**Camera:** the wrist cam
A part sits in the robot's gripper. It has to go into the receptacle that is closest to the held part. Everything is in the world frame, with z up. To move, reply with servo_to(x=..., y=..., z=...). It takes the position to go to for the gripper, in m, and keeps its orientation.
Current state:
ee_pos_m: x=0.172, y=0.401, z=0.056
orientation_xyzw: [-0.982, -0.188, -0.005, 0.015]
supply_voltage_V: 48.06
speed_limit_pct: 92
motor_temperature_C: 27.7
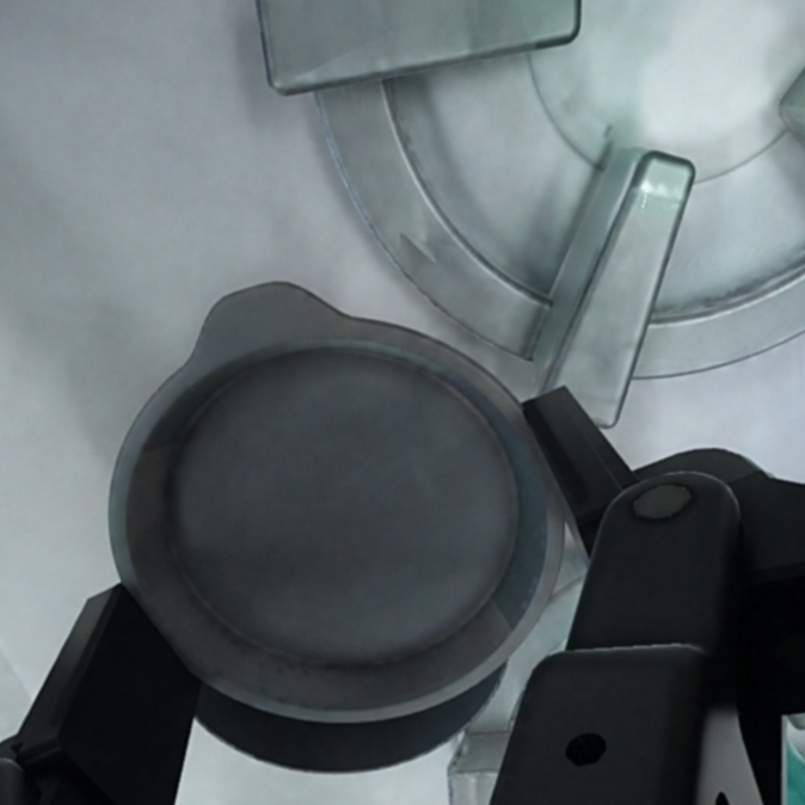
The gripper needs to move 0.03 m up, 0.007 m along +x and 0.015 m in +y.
servo_to(x=0.179, y=0.416, z=0.086)

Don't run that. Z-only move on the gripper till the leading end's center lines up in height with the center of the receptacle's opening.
servo_to(x=0.172, y=0.401, z=0.053)
